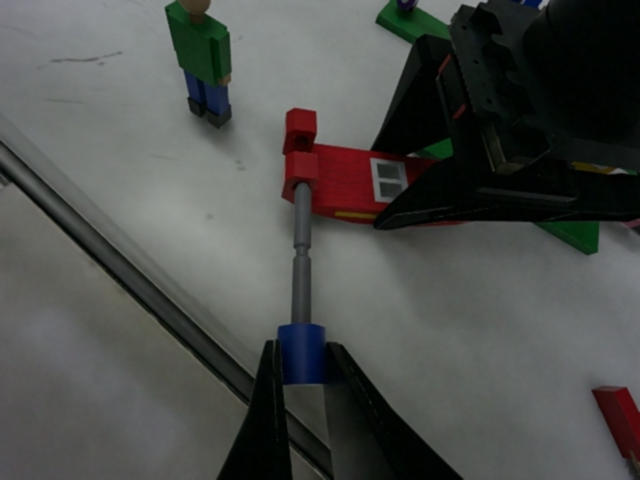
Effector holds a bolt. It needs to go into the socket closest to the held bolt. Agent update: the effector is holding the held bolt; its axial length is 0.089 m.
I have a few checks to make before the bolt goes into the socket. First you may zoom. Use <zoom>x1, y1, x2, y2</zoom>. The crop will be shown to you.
<zoom>200, 50, 380, 230</zoom>
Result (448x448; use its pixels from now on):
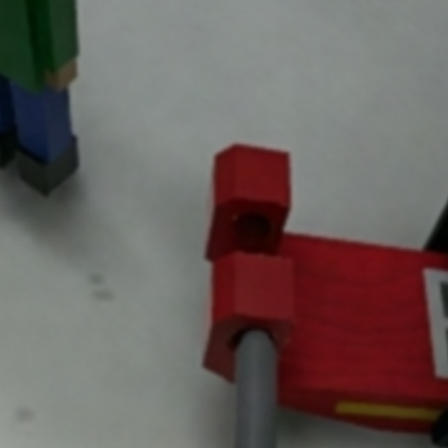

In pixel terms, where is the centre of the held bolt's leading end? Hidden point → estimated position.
[256, 337]

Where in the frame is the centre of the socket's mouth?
[251, 229]

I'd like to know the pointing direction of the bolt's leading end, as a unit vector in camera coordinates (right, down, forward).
[-0.02, -0.88, 0.47]

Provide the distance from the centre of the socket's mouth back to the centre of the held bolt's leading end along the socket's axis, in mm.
29.7 mm

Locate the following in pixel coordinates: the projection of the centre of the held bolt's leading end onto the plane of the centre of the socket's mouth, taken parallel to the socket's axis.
[255, 218]

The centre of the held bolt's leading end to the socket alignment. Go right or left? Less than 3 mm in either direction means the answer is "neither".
neither

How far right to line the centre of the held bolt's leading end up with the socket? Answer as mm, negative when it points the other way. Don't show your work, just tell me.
-0.8

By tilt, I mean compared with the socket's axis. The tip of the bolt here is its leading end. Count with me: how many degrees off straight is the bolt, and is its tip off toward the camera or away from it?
7 degrees, away from the camera.

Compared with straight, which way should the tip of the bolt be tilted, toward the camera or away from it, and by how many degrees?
Toward the camera, 7°

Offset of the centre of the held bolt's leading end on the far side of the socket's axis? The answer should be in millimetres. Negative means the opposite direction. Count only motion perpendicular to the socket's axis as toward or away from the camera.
-3.5

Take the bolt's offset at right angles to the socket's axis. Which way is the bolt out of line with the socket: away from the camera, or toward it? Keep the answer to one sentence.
It is out of line toward the camera.
